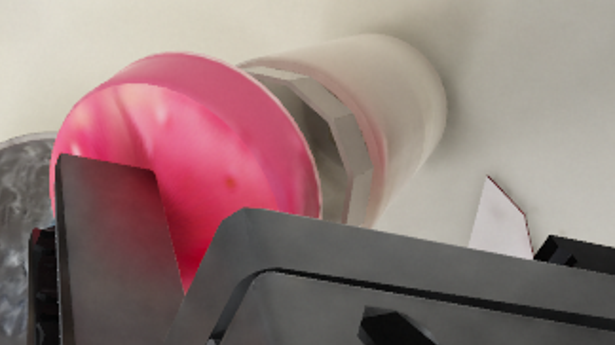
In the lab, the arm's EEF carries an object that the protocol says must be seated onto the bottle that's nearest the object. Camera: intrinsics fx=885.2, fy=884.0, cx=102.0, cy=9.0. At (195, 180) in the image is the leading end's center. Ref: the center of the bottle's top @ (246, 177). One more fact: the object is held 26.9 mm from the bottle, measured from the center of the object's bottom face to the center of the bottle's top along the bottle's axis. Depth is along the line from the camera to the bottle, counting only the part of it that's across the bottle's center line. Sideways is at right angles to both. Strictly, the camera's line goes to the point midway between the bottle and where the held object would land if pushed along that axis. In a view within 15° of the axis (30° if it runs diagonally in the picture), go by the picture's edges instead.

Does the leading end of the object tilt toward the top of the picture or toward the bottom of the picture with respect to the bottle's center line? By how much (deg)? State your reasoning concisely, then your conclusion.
Leading end at (195, 180)
50 mm back along its center line: (59, 276)
If it were straight, that would be at (73, 222)
The difference has a component of 47.0 px toward the bottom of the picture
At about 5.65 px/mm, that's 47.0 / 5.65 = 8.3 mm
Its tail end leans asin(8.3 / 50) = 10° that way, so its leading end points toward the top of the picture
Answer: Up, 10°
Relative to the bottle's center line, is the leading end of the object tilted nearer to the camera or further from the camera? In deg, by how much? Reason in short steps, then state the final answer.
Leading end at (195, 180)
50 mm back along its center line: (59, 276)
If it were straight, that would be at (73, 222)
The difference has a component of 34.4 px further from the camera
At about 4.43 px/mm, that's 34.4 / 4.43 = 7.8 mm
Its tail end leans asin(7.8 / 50) = 9° that way, so its leading end points nearer to the camera
Answer: Nearer, 9°
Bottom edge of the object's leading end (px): (255, 304)
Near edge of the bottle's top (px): (344, 142)
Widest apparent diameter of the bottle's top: 220 px
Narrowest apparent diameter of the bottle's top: 195 px
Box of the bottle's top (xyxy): [152, 70, 351, 285]
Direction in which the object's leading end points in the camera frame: [0.58, -0.20, 0.79]
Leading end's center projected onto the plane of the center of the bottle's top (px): (242, 164)
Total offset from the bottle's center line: 3.4 mm
